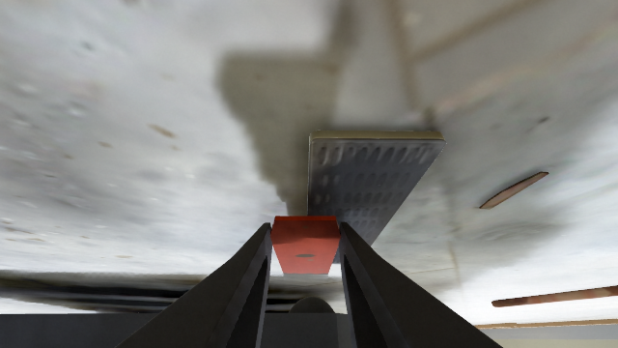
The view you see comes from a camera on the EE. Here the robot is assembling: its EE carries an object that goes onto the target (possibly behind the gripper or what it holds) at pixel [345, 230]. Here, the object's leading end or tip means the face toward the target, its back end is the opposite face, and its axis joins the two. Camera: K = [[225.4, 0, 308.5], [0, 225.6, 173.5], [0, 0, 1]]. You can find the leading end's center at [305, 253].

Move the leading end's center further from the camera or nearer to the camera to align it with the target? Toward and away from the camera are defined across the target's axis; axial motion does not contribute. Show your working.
Leading end at [305, 253], target at [345, 230]
Gap along the axis ≈ 15.9 mm
Pushed straight on, it lands at [305, 227]
Its miss has a component of 4.2 px nearer to the camera
Scale that way ≈ 0.6 px/mm
Offset = 4.2 / 0.6 = 7.0 mm
Answer: Further

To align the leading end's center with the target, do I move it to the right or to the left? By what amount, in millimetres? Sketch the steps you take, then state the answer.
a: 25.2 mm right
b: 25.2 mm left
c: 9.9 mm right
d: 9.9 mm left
Leading end at [305, 253], target at [345, 230]
Gap along the axis ≈ 15.9 mm
Pushed straight on, it lands at [305, 227]
Its miss has a component of 39.3 px to the left
Scale that way ≈ 1.56 px/mm
Offset = 39.3 / 1.56 = 25.2 mm
Answer: a

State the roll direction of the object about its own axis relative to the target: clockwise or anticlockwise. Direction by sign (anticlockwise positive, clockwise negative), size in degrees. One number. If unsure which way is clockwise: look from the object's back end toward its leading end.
1

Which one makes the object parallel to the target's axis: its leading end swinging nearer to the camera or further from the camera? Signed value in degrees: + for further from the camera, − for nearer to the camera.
0
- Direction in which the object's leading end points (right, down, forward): [0.00, -0.82, 0.58]
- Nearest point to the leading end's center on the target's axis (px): [347, 255]
